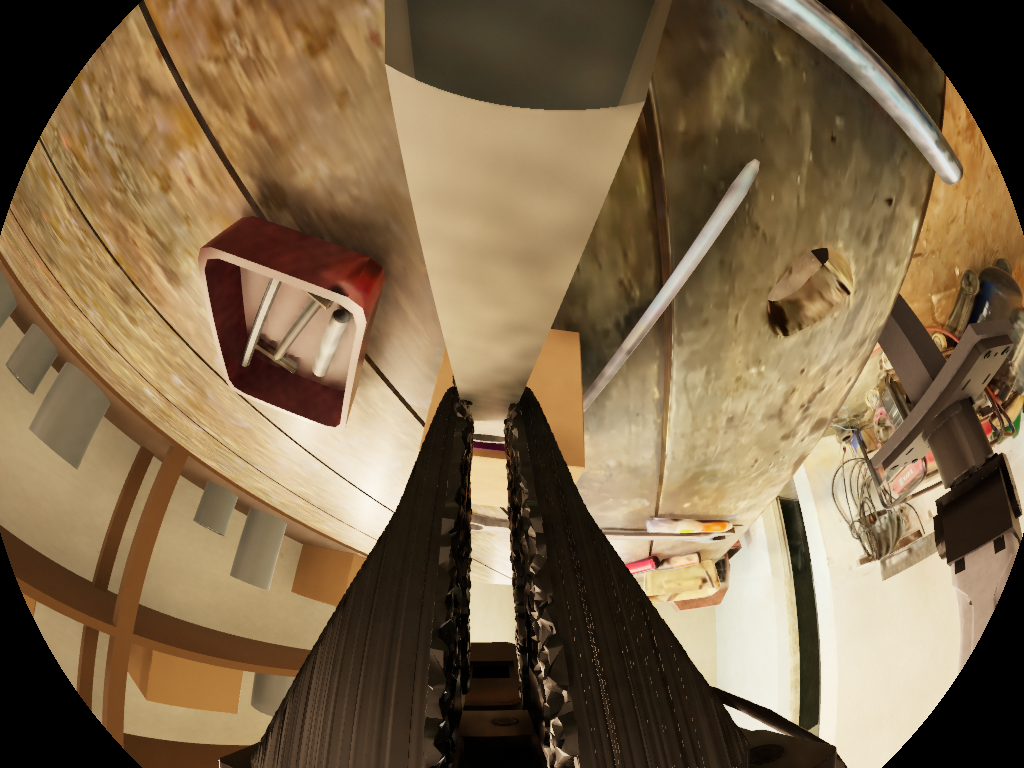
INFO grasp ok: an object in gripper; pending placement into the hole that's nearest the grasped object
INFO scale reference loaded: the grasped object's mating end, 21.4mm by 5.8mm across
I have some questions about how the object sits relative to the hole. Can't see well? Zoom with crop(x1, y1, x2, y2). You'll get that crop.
crop(270, 210, 560, 500)
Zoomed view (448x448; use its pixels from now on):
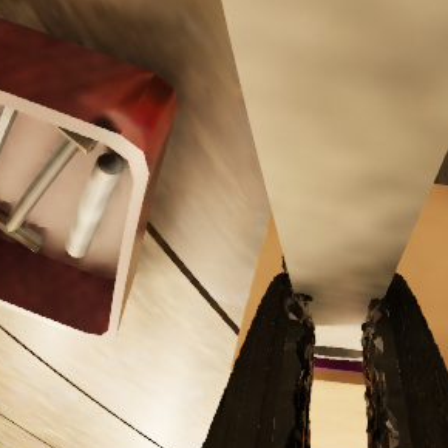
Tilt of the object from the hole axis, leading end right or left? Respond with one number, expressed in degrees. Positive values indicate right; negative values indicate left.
-1
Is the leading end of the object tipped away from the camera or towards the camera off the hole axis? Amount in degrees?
22° away
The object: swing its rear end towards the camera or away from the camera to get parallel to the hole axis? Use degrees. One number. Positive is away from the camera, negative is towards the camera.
+22
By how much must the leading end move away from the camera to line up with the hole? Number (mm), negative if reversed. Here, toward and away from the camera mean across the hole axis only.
+0.4
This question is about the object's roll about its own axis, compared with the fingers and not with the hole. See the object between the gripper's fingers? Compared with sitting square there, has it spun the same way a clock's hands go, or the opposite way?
It has spun the same way as a clock's hands, by 6°.
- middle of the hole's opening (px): (363, 356)
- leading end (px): (335, 345)
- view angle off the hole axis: 29°
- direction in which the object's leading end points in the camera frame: [-0.08, 0.27, 0.96]
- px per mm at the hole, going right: 4.5
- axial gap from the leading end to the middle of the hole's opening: 4.6 mm
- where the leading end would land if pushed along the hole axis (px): (334, 356)
